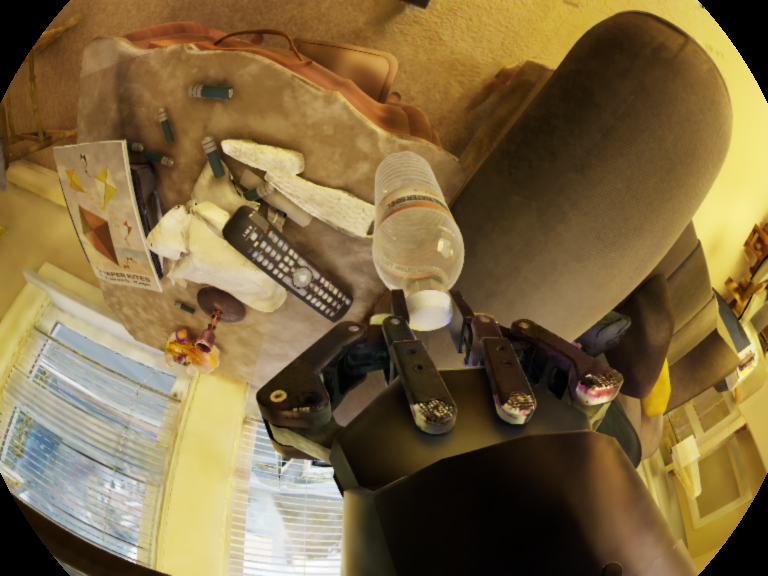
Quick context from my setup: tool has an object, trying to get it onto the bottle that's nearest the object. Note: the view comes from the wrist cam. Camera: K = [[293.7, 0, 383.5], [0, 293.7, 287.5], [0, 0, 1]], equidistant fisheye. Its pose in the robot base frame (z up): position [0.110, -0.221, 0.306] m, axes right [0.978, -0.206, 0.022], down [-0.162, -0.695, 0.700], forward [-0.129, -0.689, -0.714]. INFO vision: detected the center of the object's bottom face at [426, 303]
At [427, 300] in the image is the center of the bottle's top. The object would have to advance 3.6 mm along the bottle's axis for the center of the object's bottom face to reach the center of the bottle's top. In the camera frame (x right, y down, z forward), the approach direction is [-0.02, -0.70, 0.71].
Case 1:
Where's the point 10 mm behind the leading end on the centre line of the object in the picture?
[428, 319]
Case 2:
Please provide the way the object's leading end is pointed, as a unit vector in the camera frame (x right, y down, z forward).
[-0.02, -0.82, 0.57]
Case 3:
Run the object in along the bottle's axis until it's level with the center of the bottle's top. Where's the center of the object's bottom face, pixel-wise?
[425, 299]
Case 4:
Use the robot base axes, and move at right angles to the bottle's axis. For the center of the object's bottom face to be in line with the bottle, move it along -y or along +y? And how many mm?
2 mm -y
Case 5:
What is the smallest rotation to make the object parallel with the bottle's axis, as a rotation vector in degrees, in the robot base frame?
[-10, 2, 0]
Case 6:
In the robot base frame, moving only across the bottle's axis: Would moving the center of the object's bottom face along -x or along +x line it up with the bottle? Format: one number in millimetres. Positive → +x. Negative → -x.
+1
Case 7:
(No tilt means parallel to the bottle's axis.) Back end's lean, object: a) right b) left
b
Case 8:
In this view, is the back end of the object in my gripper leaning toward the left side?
Yes
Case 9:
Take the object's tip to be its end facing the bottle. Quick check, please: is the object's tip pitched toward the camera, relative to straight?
Yes
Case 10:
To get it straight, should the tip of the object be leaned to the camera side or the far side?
Lean it 10° to the far side.
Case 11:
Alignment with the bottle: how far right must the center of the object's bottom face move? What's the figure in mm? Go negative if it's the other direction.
+1
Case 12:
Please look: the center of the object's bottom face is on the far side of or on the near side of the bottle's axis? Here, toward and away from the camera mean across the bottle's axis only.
near side
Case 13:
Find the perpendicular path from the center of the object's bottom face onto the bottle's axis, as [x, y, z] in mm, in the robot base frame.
[0.6, -1.6, 0.0]
